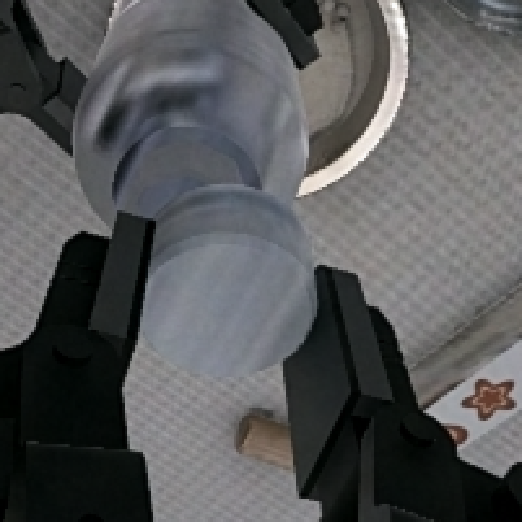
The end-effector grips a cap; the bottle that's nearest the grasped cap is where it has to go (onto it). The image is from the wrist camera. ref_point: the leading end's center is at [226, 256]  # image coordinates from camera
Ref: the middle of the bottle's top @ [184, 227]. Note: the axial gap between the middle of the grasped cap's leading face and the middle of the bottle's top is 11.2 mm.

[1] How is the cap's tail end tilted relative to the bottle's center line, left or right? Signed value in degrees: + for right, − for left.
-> 0
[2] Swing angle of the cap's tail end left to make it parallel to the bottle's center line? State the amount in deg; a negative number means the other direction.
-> 0
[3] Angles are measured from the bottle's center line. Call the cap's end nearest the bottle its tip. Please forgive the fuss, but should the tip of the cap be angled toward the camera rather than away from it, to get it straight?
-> No
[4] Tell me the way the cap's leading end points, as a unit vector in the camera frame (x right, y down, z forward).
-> [0.00, -0.59, 0.81]
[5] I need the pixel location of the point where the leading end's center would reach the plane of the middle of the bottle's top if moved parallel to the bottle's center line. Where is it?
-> [226, 226]
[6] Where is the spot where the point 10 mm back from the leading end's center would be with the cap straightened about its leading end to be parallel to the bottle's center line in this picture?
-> [226, 286]
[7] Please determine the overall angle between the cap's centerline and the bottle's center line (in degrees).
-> 4
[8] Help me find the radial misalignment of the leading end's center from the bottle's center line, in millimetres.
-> 8.4
